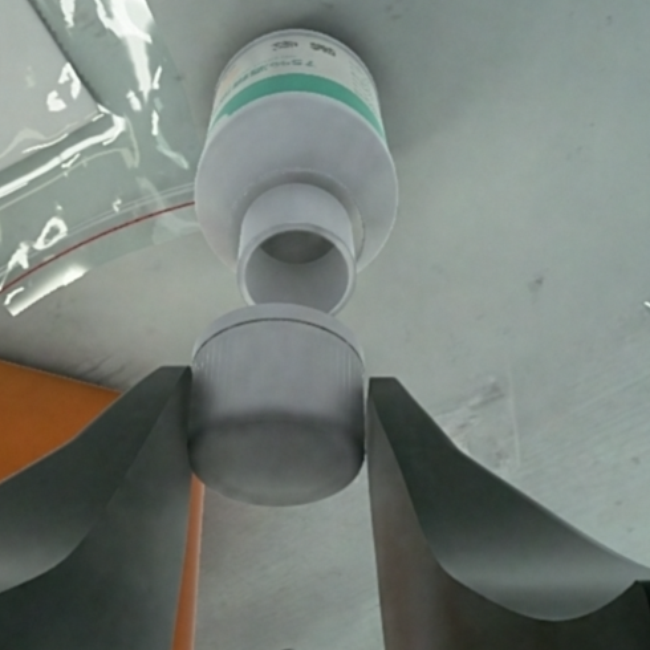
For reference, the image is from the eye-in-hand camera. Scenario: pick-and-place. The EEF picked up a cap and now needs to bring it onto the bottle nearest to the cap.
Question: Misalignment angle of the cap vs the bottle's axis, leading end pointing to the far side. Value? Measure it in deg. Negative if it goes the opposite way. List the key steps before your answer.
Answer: If it were straight, the cap would be seen about 32° from end-on
It's seen about 50° from end-on
Its rear end leans 50 - 32 = 18° to the far side, so its leading end points to the near side
Final answer: -18

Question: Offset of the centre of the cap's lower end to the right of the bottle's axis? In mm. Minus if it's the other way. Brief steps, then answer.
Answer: Leading end at (278, 361), bottle at (296, 277)
Gap along the axis ≈ 30.4 mm
Pushed straight on, it lands at (280, 275)
Its miss has a component of 15.9 px left
Scale that way ≈ 5.25 px/mm
Offset = 15.9 / 5.25 = 3.0 mm
Final answer: -3.0

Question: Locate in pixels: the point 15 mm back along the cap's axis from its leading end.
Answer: (276, 435)

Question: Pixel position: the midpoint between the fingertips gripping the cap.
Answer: (274, 358)

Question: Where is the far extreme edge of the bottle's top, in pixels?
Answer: (295, 329)

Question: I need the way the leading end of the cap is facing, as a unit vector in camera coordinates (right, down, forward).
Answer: [0.00, -0.78, 0.62]

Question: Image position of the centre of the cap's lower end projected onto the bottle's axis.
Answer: (297, 363)
